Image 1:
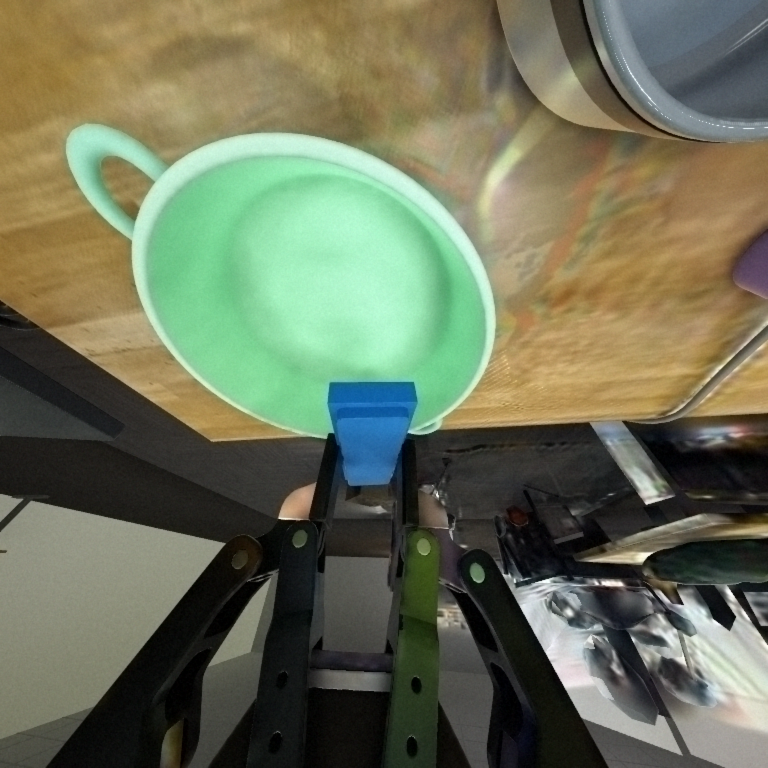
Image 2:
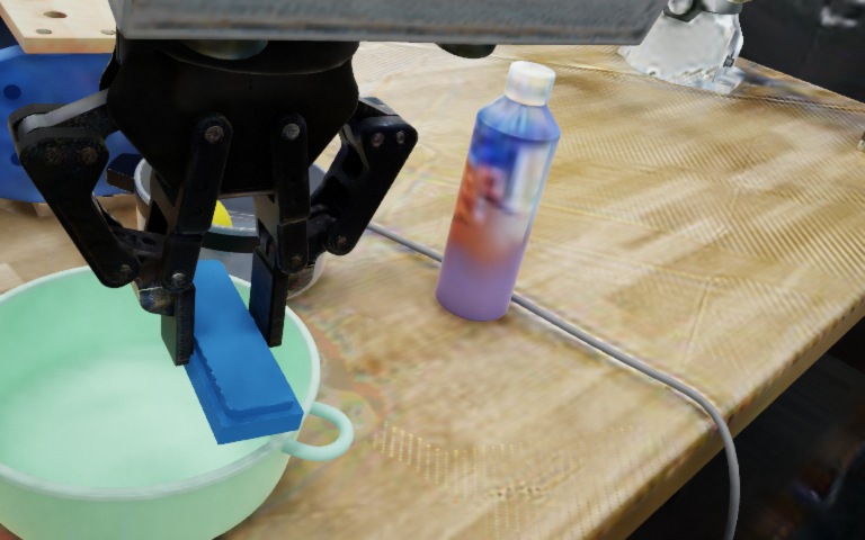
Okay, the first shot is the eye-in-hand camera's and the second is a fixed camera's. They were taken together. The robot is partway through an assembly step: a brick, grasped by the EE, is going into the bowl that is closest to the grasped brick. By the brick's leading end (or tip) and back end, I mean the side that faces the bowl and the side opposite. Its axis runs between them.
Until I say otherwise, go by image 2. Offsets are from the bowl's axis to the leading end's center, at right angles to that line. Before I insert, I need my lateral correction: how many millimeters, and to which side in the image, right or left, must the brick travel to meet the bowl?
30.8 mm, left
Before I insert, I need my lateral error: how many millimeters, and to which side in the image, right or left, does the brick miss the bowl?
30.8 mm, right
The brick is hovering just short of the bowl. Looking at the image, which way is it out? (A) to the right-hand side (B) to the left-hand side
A
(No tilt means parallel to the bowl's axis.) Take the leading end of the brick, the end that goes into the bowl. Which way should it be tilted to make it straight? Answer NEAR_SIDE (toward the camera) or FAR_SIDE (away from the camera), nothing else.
NEAR_SIDE
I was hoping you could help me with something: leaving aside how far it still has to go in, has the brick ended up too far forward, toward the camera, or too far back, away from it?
forward
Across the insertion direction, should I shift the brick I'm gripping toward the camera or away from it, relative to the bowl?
I should shift it away from the camera.
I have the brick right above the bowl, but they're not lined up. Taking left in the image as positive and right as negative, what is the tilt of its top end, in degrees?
-7°
